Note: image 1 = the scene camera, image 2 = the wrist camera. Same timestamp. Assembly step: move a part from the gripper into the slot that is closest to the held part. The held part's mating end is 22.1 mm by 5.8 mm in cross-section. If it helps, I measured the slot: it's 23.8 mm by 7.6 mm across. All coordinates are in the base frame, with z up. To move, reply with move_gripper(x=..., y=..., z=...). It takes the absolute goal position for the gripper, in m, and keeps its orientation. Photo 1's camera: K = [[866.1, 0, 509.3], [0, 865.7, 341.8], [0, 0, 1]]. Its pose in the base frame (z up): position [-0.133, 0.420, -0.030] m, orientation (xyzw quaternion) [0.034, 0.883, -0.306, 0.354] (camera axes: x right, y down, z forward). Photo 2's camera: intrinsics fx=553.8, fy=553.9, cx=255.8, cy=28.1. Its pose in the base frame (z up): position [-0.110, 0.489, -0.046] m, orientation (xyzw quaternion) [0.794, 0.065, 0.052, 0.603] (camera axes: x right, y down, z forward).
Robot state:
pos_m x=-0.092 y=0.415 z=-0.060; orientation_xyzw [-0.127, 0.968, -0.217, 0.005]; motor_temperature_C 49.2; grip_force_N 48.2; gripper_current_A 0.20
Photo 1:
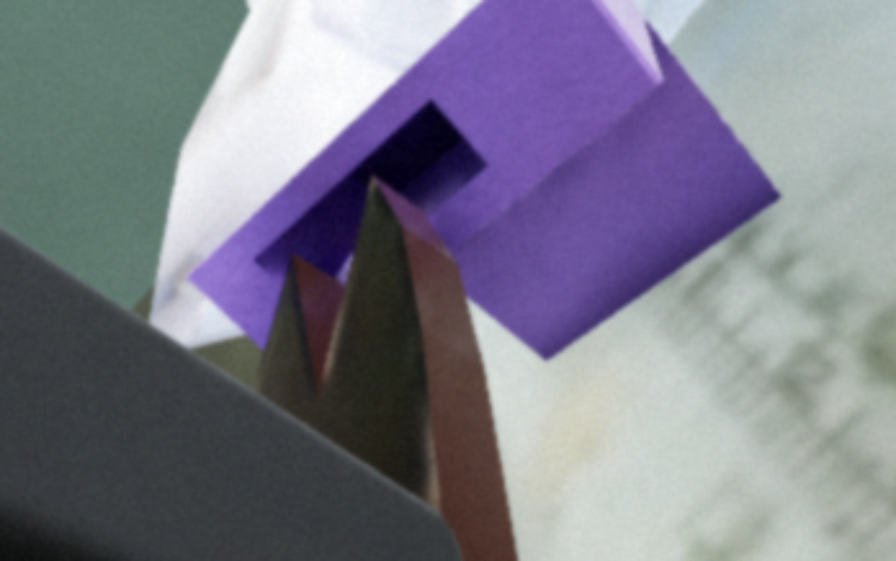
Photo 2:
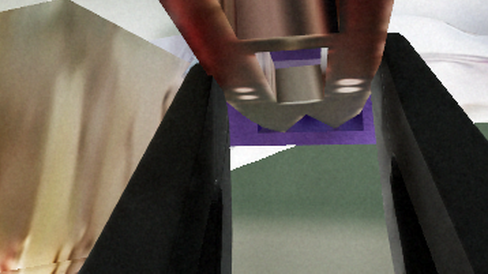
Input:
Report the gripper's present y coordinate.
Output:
0.415 m
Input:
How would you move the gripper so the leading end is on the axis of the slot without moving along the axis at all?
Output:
move_gripper(x=-0.092, y=0.415, z=-0.060)
